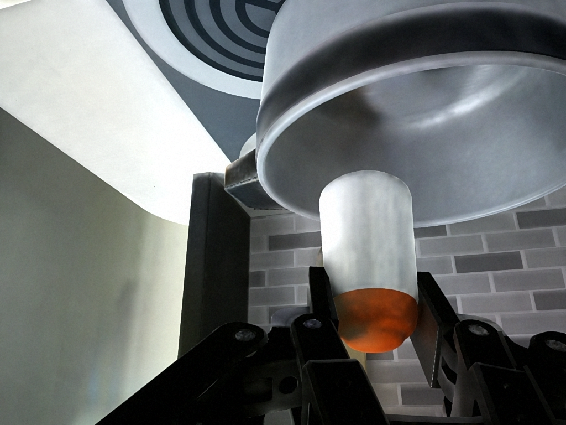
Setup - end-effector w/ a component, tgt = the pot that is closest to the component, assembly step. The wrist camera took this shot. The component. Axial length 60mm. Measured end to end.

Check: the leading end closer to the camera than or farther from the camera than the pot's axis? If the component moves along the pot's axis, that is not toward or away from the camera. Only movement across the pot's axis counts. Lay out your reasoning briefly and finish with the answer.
Leading end at (364, 195), pot at (423, 172)
Gap along the axis ≈ 4.8 mm
Pushed straight in, it lands at (363, 183)
Its miss has a component of 4.5 px farther from the camera
Scale that way ≈ 1.13 px/mm
Offset = 4.5 / 1.13 = 4.0 mm
Answer: farther
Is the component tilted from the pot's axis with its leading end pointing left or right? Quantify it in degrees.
0 degrees
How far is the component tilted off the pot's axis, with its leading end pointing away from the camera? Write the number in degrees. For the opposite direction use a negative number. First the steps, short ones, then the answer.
If it were straight, the component would be seen about 66° from end-on
It's seen about 54° from end-on
Its rear end leans 66 - 54 = 12° closer to the camera, so its leading end points farther from the camera
Answer: 12
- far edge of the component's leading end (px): (368, 218)
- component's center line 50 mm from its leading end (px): (372, 318)
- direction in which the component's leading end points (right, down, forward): [0.04, -0.83, 0.56]
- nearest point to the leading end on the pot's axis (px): (424, 184)
